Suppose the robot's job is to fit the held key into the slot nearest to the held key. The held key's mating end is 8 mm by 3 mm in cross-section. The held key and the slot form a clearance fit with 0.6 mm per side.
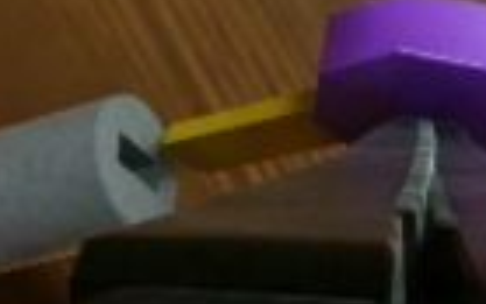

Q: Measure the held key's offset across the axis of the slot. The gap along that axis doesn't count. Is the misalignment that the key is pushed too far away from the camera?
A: Yes
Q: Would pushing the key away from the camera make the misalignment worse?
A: Yes
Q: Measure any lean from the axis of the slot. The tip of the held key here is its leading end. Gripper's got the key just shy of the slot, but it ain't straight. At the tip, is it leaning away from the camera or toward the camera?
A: Away
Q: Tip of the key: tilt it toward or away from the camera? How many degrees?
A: Toward, 14°
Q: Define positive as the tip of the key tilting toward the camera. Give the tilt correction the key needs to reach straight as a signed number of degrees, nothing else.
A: 14
